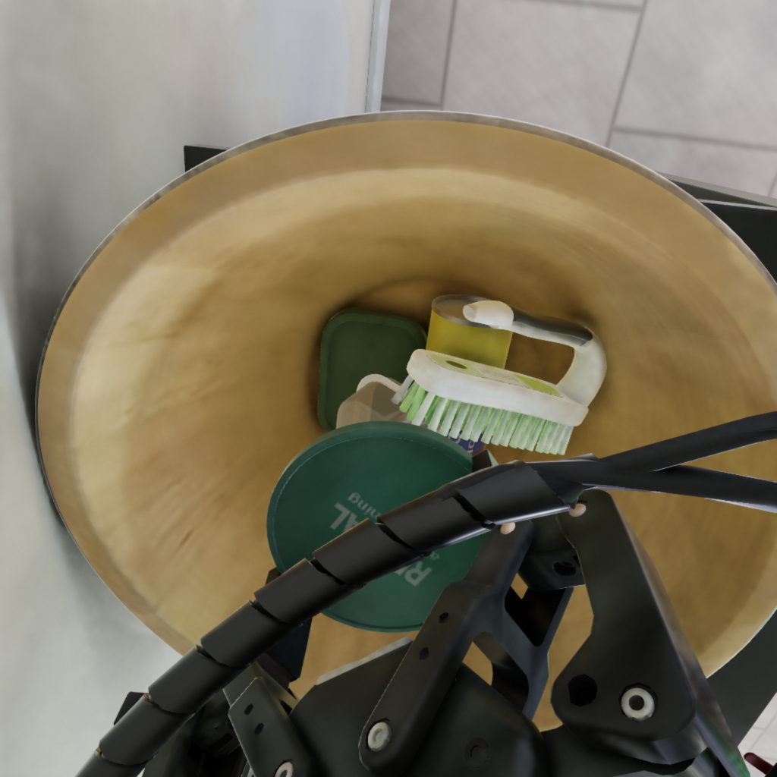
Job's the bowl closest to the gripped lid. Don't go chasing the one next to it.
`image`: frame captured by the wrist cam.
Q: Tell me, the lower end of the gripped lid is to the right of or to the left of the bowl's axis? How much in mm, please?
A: 5.8 mm left

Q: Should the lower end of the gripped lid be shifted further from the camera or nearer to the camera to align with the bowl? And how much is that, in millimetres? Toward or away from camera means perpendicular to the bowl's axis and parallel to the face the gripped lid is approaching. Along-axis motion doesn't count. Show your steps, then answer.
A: Leading end at [386, 527], bowl at [400, 531]
Gap along the axis ≈ 19.8 mm
Pushed straight in, it lands at [392, 494]
Its miss has a component of 34.9 px nearer to the camera
Scale that way ≈ 1.87 px/mm
Offset = 34.9 / 1.87 = 18.7 mm
Final answer: 18.7 mm further

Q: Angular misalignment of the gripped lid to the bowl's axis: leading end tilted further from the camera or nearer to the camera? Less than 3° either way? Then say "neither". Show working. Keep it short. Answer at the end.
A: Leading end at [386, 527]
10 mm back along its center line: [383, 544]
If it were straight, that would be at [382, 546]
The difference has a component of 2.6 px nearer to the camera
At about 2.1 px/mm, that's 2.6 / 2.1 = 1.2 mm
Its tail end leans asin(1.2 / 10) = 7° that way, so its leading end points further from the camera
Final answer: Further

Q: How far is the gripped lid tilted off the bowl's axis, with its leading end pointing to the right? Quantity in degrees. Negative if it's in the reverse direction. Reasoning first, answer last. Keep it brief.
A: Leading end at [386, 527]
10 mm back along its center line: [383, 544]
If it were straight, that would be at [382, 546]
The difference has a component of 0.8 px to the right
At about 2.81 px/mm, that's 0.8 / 2.81 = 0.3 mm
Its tail end leans asin(0.3 / 10) = 2° that way, so its leading end points to the left
Final answer: -2
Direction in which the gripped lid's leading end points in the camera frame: [0.08, -0.34, 0.94]
